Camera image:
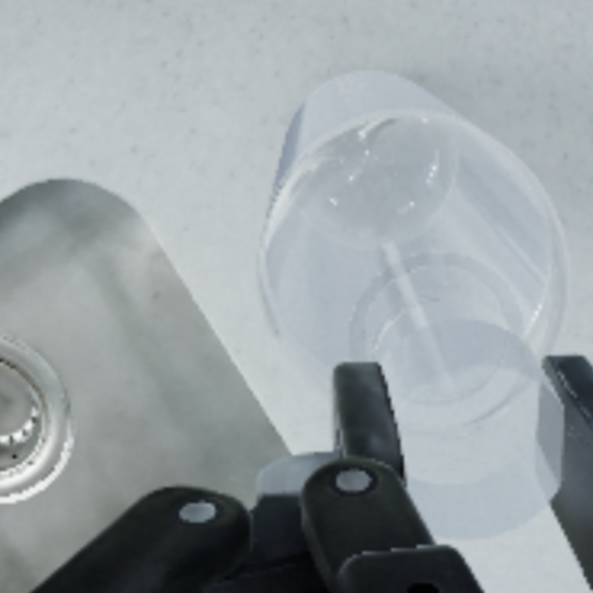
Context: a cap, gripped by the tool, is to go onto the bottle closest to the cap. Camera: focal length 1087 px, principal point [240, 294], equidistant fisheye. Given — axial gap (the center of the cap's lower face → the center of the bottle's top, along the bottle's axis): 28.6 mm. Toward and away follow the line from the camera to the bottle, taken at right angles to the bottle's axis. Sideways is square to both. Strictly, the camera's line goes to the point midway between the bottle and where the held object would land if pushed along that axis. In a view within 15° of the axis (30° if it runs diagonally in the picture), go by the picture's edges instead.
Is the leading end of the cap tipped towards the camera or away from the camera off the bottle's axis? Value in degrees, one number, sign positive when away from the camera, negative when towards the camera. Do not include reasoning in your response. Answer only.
-6
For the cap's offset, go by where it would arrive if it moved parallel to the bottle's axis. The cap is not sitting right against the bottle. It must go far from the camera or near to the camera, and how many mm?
Near to the camera, by 1.8 mm.
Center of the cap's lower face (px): [457, 404]
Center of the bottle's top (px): [437, 341]
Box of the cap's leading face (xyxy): [365, 318, 545, 484]
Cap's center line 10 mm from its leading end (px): [467, 433]
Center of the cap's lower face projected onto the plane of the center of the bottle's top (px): [438, 350]
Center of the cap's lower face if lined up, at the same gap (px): [456, 394]
